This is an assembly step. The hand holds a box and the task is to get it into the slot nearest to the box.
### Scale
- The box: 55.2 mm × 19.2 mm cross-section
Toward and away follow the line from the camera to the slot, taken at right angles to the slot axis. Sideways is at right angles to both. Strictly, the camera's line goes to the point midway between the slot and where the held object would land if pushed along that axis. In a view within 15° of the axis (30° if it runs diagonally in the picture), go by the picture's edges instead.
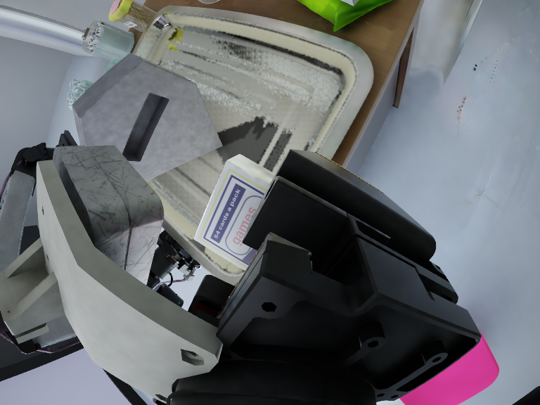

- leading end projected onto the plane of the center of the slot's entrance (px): (143, 129)
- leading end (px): (214, 197)
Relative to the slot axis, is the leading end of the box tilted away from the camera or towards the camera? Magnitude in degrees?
towards, 14.3°
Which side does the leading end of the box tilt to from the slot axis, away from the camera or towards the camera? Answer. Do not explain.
towards
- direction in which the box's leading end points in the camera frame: [-0.86, -0.50, 0.02]
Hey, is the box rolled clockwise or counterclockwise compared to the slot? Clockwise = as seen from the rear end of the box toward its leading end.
counterclockwise
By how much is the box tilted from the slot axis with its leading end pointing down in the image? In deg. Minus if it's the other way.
11.4
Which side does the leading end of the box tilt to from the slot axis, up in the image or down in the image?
down
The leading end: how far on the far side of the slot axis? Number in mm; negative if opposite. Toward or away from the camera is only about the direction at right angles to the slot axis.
-0.2
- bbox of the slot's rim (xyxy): [119, 92, 169, 161]
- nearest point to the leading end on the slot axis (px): (214, 197)
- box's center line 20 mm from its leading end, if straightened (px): (238, 219)
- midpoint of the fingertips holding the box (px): (290, 235)
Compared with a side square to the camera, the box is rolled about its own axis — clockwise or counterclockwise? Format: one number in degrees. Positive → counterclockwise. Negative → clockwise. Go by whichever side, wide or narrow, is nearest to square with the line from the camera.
30.0
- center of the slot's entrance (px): (143, 129)
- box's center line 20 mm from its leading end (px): (243, 215)
